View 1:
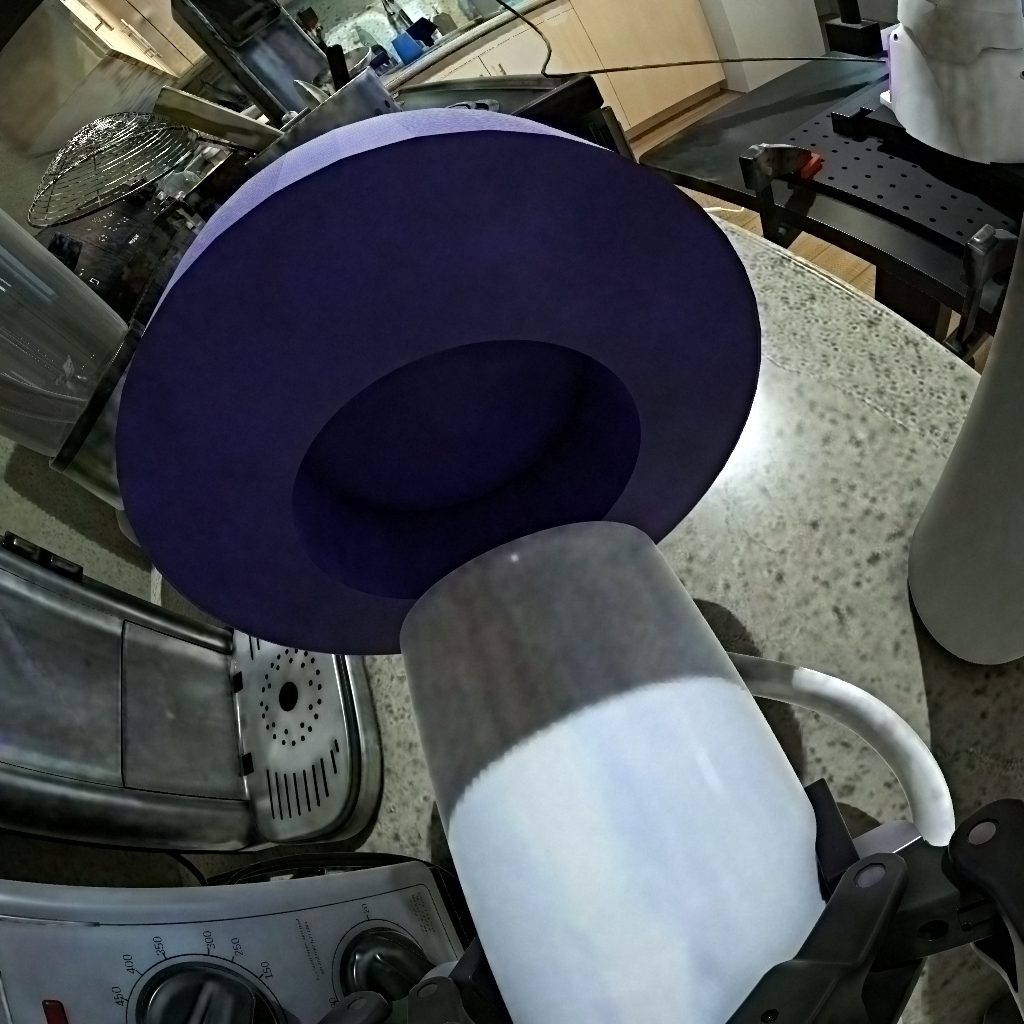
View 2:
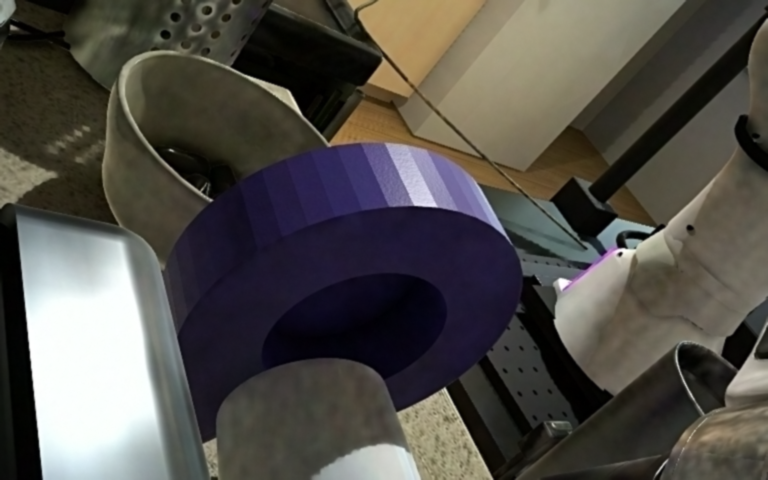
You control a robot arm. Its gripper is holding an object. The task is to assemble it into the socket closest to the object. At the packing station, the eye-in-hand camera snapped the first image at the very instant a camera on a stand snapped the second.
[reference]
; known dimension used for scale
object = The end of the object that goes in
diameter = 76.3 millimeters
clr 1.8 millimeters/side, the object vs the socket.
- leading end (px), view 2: (301, 400)
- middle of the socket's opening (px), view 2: (356, 338)
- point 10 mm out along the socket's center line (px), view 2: (363, 357)
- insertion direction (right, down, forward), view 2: [-0.30, -0.71, 0.63]
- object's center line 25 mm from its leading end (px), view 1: (562, 680)
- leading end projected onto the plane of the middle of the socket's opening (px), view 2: (296, 383)

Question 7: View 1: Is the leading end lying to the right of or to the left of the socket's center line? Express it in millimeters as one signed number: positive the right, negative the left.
2.4
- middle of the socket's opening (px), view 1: (477, 499)
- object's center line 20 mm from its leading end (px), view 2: (310, 443)

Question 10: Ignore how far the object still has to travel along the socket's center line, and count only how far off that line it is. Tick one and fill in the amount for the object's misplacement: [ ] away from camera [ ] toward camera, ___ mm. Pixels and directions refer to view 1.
Away from camera, 34.9 mm

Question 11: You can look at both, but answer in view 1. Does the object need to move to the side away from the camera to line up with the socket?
No
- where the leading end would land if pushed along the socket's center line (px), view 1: (516, 568)

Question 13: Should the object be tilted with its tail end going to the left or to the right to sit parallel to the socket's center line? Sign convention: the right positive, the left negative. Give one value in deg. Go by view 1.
0

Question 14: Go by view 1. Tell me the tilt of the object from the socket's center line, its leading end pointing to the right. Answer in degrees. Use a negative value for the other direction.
0
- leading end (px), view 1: (527, 595)
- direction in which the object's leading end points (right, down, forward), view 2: [-0.24, -0.76, 0.61]
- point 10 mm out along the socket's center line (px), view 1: (491, 534)

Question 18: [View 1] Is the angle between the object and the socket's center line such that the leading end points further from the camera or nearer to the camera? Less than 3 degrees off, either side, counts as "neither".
nearer

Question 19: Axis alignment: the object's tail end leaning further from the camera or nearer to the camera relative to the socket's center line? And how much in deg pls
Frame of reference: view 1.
5 degrees further

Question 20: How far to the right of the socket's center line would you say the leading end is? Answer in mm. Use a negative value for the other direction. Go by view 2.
-29.7

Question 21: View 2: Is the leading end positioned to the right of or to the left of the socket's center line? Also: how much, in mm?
29.7 mm left

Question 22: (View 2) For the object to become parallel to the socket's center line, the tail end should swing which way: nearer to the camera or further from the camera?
nearer

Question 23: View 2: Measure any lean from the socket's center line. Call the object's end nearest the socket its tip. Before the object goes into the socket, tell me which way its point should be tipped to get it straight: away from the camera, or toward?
Away

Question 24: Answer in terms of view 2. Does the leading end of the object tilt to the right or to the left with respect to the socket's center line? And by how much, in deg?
4 degrees right
